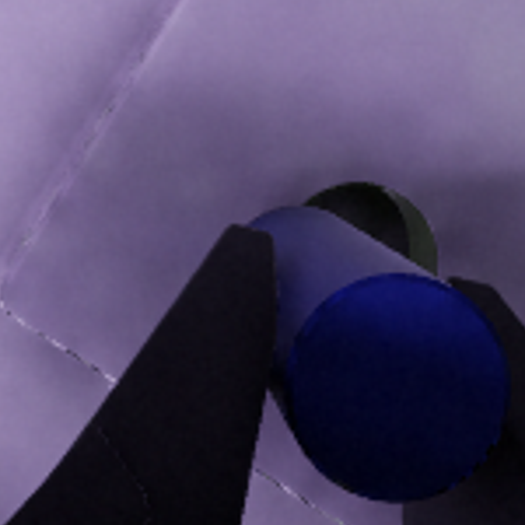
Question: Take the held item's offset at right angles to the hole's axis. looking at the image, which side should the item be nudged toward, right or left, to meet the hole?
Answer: right
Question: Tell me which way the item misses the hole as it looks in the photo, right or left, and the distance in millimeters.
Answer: Left, 6.8 millimeters
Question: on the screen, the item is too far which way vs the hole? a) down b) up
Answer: a
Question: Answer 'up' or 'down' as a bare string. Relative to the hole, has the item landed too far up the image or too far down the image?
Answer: down
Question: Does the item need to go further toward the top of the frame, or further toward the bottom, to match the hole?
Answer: Further toward the top
